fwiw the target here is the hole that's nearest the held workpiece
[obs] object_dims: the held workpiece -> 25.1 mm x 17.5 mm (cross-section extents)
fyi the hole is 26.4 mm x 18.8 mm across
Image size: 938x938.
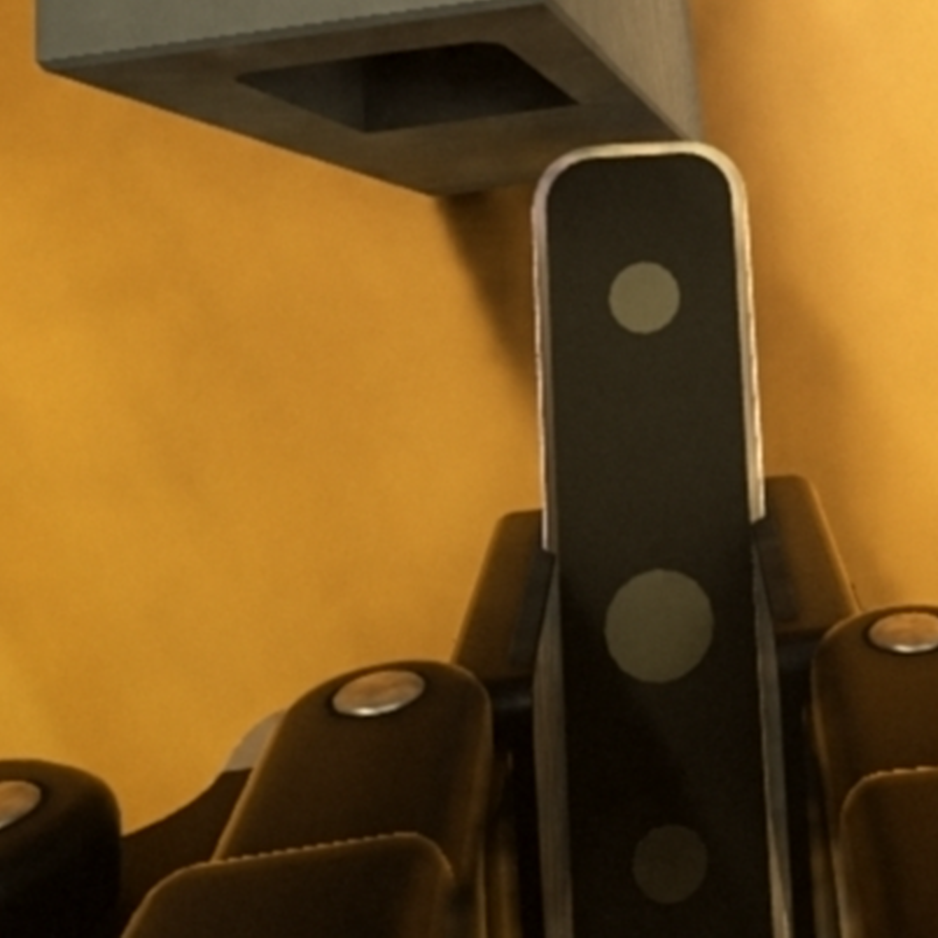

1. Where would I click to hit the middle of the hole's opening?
(422, 91)
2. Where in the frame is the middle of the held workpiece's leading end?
(640, 151)
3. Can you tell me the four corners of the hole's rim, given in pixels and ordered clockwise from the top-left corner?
(219, 75), (495, 37), (581, 104), (365, 134)
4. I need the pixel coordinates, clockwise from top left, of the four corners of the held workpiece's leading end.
(546, 146), (726, 136), (716, 155), (568, 164)
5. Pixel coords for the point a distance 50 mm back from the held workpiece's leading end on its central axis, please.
(667, 733)
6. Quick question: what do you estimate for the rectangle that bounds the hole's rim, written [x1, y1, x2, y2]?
[219, 37, 581, 134]
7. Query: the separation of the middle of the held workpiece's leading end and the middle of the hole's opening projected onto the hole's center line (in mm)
4 mm
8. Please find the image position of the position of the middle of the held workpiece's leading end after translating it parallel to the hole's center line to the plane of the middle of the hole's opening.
(636, 113)
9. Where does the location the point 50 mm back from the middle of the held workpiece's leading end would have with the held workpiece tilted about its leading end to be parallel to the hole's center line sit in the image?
(700, 745)
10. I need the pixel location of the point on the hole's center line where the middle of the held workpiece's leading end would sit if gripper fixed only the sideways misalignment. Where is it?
(425, 136)
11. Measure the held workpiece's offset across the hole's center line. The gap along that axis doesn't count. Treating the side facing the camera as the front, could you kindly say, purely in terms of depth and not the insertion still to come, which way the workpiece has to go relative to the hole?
Toward the front
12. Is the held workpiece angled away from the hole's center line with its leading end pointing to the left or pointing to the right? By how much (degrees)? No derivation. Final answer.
Right, 2.7°
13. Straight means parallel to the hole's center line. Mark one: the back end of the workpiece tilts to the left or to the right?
left
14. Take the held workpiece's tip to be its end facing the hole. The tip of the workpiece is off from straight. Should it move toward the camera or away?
away
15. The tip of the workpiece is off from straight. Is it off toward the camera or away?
toward
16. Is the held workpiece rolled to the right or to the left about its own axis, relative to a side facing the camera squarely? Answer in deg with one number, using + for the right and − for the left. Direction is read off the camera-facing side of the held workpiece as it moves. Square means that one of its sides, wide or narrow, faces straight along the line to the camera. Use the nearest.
-1.0
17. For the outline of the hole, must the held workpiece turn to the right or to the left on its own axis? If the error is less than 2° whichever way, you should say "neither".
Left
